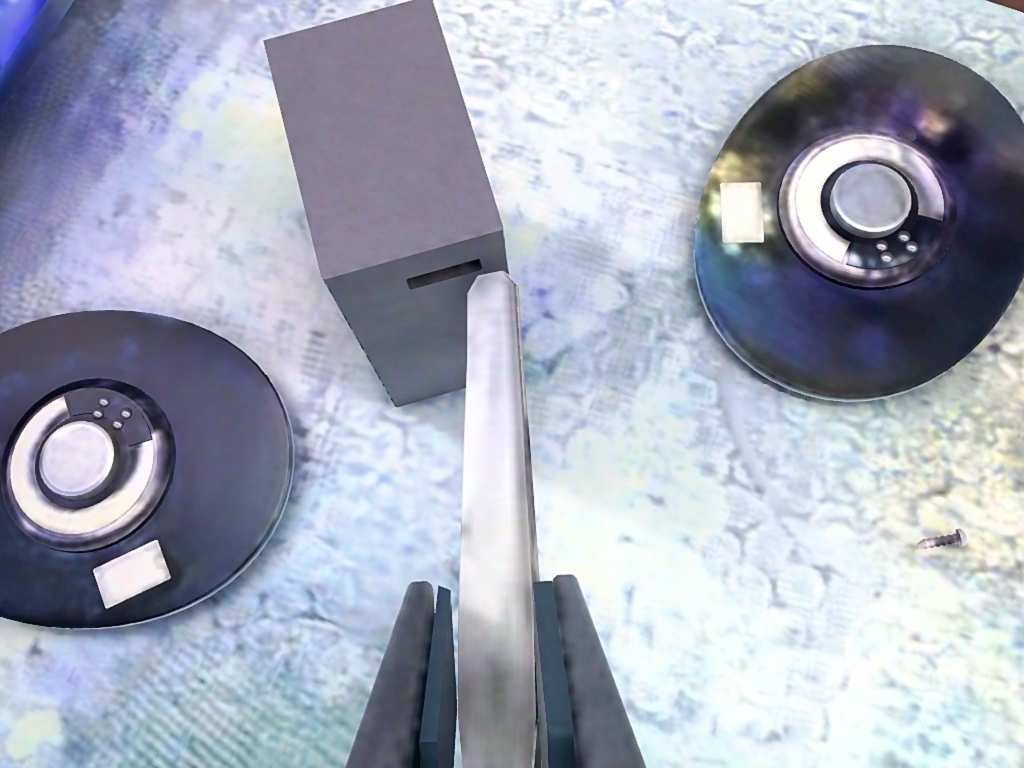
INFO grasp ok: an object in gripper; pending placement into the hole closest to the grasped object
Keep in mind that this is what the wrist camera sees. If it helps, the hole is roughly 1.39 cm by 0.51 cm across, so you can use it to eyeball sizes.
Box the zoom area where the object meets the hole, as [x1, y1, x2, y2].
[310, 110, 720, 520]
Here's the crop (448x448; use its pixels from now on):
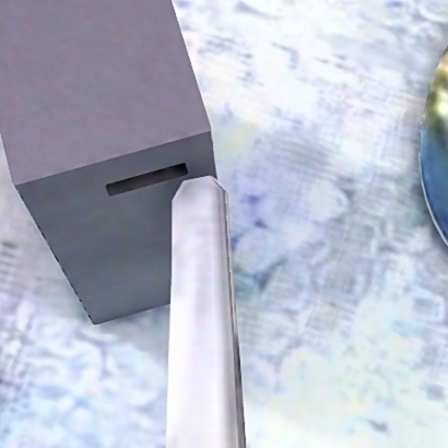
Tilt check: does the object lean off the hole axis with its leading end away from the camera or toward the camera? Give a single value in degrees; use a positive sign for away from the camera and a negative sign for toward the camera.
1
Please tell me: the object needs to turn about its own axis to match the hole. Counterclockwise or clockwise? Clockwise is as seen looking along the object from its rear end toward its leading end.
Clockwise
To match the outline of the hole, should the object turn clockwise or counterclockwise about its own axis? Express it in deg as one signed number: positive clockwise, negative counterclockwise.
20
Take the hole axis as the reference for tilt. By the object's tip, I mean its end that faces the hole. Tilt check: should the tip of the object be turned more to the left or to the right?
left
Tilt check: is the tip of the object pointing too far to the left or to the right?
right
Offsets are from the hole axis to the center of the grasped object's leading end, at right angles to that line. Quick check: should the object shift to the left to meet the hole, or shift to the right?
It should shift to the left.
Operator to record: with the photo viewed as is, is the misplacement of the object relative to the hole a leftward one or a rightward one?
Rightward
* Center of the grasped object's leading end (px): x=199, y=180
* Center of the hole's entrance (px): x=146, y=179
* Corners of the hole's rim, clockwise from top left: x=104, y=184, x=185, y=162, x=188, y=174, x=108, y=196
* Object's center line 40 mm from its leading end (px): x=204, y=417
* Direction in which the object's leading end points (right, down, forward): [-0.02, -0.95, 0.32]
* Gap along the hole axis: 0.0026 m
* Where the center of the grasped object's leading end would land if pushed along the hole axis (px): x=195, y=166
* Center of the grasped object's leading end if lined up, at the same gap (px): x=150, y=193
